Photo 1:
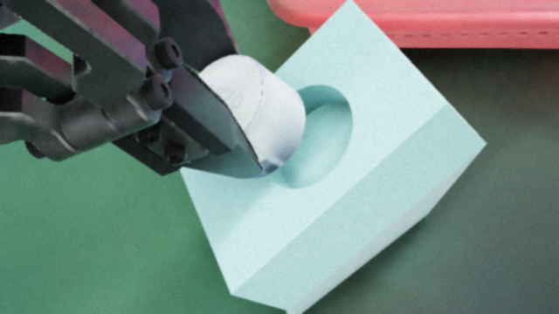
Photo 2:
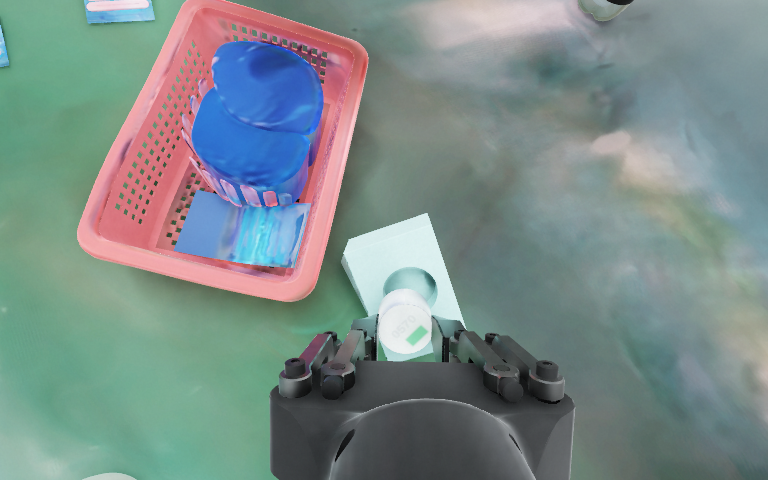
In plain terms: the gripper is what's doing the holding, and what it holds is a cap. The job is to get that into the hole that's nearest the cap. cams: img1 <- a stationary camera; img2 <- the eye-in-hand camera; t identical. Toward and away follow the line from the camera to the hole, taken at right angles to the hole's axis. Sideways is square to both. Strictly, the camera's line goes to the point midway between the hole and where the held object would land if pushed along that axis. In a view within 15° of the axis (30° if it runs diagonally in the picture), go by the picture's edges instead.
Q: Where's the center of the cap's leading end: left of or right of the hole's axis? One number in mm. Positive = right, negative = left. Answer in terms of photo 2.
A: -4.7
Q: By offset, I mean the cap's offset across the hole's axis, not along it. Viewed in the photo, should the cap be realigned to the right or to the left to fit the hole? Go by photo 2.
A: Right
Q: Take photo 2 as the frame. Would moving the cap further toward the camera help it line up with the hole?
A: Yes
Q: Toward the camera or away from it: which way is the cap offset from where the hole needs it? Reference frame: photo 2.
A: Away
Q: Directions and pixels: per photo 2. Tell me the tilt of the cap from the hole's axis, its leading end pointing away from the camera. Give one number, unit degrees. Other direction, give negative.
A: 3
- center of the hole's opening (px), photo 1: (304, 135)
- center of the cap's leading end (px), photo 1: (262, 130)
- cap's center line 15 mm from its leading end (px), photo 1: (232, 110)
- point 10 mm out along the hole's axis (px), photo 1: (284, 122)
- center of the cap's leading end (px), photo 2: (404, 312)
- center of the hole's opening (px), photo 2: (410, 292)
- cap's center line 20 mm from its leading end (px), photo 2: (405, 327)
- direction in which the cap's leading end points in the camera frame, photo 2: [0.02, -0.25, 0.97]
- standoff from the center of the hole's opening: 6.9 mm
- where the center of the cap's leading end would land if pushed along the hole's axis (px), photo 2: (403, 307)
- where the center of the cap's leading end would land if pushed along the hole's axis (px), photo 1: (275, 139)
